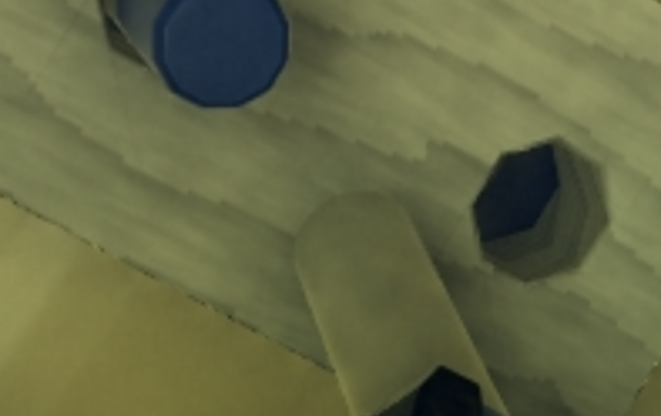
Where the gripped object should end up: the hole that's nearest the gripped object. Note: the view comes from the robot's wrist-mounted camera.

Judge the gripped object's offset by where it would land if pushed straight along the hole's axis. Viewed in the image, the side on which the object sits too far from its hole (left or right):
Left

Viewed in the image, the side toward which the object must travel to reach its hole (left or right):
Right

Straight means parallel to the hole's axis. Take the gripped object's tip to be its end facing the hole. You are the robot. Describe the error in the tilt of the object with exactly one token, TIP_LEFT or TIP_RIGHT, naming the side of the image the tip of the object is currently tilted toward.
TIP_RIGHT

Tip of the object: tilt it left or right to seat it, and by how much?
Left by 2°

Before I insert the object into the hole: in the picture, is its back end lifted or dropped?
Dropped
